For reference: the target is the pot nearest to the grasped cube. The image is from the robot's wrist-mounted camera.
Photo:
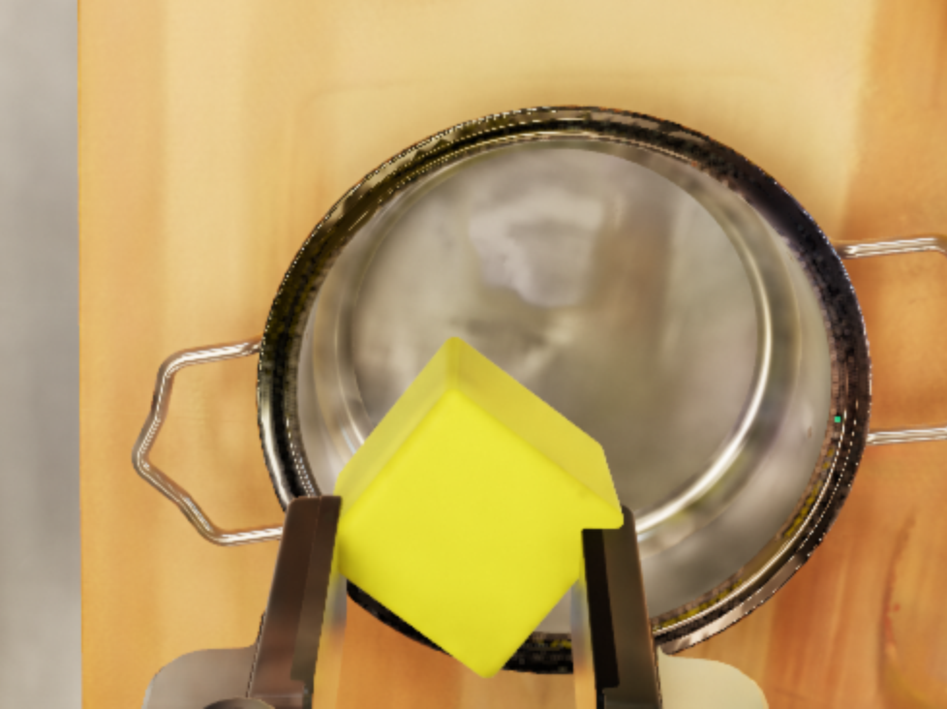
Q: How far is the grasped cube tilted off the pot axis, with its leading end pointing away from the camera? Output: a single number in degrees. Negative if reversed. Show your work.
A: If it were straight, the grasped cube would be seen about 26° from end-on
It's seen about 20° from end-on
Its tail end leans 26 - 20 = 6° nearer to the camera, so its leading end points further from the camera
Final answer: 6
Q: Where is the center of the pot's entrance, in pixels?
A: (562, 409)
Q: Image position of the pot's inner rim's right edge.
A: (861, 386)
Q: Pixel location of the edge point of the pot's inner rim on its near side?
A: (541, 119)
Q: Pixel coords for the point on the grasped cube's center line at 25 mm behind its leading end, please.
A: (470, 527)
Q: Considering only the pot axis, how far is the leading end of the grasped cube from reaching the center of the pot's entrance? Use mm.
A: 18.7 mm
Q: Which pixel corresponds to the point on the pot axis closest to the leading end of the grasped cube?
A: (571, 460)
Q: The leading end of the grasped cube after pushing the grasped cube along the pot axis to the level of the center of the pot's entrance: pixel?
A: (469, 411)
